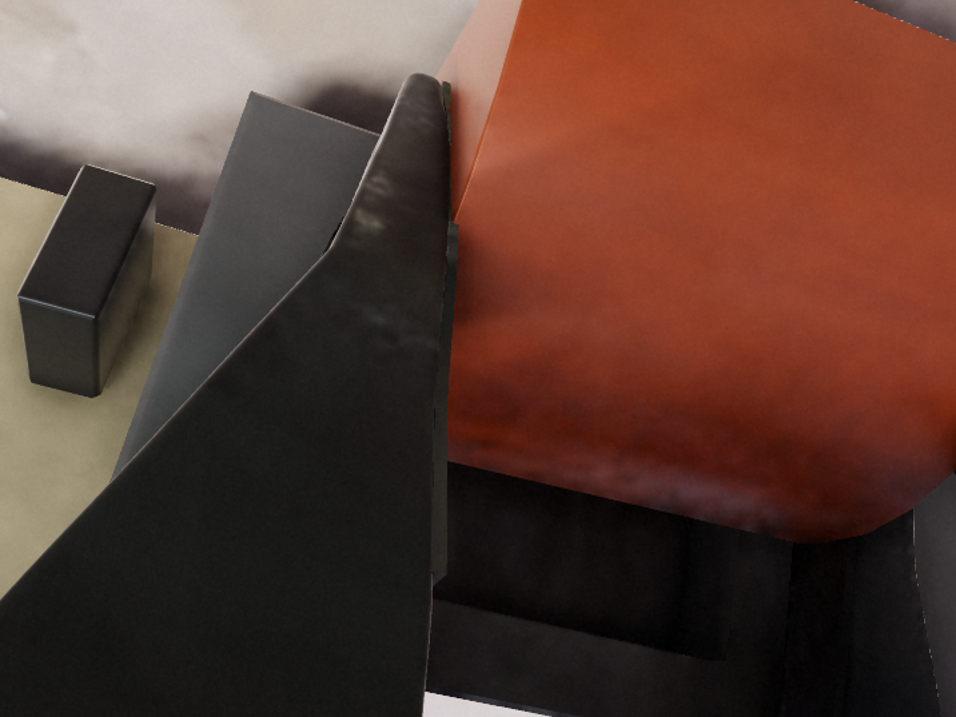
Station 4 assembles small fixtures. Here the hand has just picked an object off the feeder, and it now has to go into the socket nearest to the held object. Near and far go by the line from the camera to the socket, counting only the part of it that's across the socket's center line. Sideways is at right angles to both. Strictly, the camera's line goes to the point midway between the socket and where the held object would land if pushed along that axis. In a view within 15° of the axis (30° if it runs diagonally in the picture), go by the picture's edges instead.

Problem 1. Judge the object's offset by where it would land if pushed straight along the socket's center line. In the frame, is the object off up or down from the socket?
up
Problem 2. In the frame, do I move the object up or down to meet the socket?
down
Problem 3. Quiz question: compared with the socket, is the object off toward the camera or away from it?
Away from it
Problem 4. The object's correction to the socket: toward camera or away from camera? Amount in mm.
Toward camera, 11.0 mm.
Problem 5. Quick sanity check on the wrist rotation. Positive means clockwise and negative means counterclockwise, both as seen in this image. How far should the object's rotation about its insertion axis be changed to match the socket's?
2°
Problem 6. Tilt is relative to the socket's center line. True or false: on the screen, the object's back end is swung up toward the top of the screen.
False
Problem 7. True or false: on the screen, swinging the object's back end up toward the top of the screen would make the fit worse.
False
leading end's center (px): [615, 318]
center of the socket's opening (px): [536, 427]
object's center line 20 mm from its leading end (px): [700, 269]
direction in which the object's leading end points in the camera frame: [-0.36, 0.30, 0.89]
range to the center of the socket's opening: 12.1 cm
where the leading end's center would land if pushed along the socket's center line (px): [582, 339]
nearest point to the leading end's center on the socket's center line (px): [567, 412]
